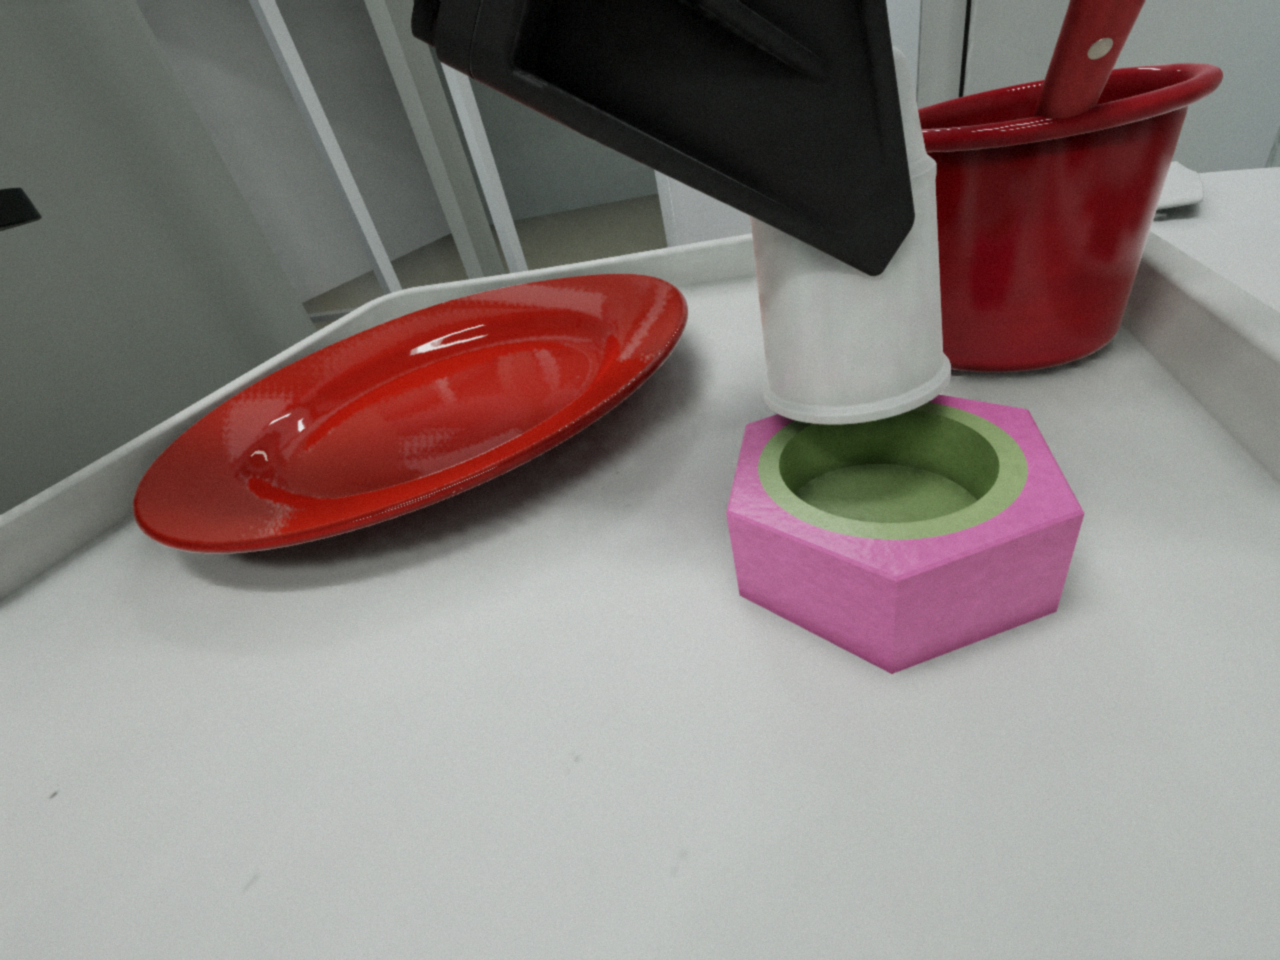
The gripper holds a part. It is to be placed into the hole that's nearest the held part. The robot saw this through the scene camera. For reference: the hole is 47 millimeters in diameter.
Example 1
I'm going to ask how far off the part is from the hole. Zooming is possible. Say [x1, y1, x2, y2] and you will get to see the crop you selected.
[670, 200, 1140, 670]
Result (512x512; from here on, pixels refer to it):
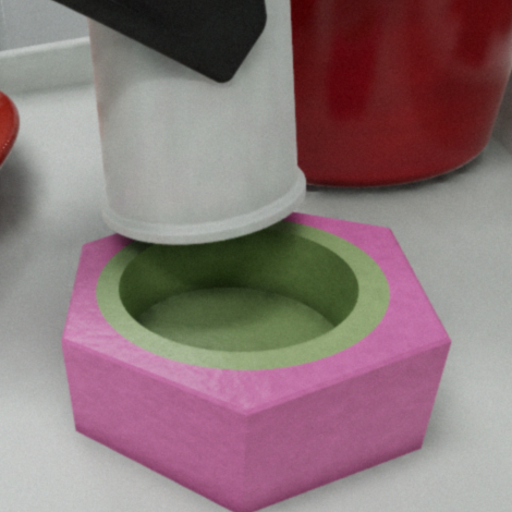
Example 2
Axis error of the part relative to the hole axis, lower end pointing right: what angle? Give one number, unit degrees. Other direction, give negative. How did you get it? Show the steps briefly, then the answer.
Lower end at x=198, y=198
20 mm back along its center line: x=191, y=117
If it were straight, that would be at x=197, y=118
The difference has a component of 5.9 px left
At about 4.78 px/mm, that's 5.9 / 4.78 = 1.2 mm
Its top leans asin(1.2 / 20) = 3° that way, so its lower end points right
=> 3
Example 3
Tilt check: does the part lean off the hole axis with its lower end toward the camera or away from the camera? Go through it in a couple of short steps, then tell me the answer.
If it were straight, the part would be seen about 63° from end-on
It's seen about 65° from end-on
Its top leans 65 - 63 = 2° away from the camera, so its lower end points toward the camera
=> toward
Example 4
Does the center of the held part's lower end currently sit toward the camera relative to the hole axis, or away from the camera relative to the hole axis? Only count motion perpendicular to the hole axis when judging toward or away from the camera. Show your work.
Lower end at x=198, y=198, hole at x=230, y=281
Gap along the axis ≈ 8.0 mm
Pushed straight in, it lands at x=198, y=228
Its miss has a component of 53.7 px away from the camera
Scale that way ≈ 2.27 px/mm
Offset = 53.7 / 2.27 = 23.7 mm
=> away
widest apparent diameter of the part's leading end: 205 px
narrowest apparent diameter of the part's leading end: 82 px
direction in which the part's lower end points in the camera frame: [0.26, 0.83, 0.50]
